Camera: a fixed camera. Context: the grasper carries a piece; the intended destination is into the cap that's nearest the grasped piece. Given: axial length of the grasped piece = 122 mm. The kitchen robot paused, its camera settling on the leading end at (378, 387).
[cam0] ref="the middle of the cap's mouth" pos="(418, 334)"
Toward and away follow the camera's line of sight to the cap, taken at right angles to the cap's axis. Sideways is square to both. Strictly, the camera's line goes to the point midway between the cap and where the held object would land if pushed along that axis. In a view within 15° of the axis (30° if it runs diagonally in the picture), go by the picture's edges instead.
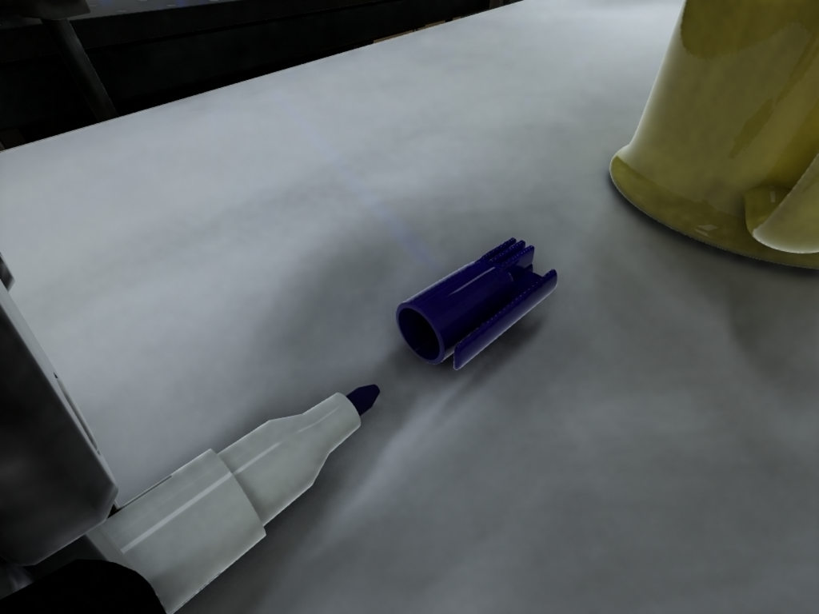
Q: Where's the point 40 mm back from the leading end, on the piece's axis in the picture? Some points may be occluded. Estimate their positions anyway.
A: (155, 552)
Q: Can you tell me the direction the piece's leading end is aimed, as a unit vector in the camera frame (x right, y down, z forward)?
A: [0.69, -0.43, 0.59]
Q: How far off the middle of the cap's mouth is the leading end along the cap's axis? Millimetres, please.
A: 16.7 mm
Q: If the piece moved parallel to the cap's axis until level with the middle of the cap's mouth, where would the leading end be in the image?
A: (440, 342)
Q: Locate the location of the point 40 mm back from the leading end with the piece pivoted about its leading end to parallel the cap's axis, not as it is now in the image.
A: (156, 546)
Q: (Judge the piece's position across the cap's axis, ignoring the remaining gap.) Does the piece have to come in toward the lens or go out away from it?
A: out
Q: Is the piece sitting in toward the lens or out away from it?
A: in
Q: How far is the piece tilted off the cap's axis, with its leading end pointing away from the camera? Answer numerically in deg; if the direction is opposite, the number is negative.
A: +6
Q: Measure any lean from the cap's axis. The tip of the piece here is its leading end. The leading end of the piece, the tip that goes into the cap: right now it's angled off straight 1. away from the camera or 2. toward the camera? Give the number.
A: 1
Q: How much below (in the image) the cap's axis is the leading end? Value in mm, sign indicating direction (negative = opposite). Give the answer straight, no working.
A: +4.2
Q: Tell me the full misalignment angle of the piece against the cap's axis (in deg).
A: 6°
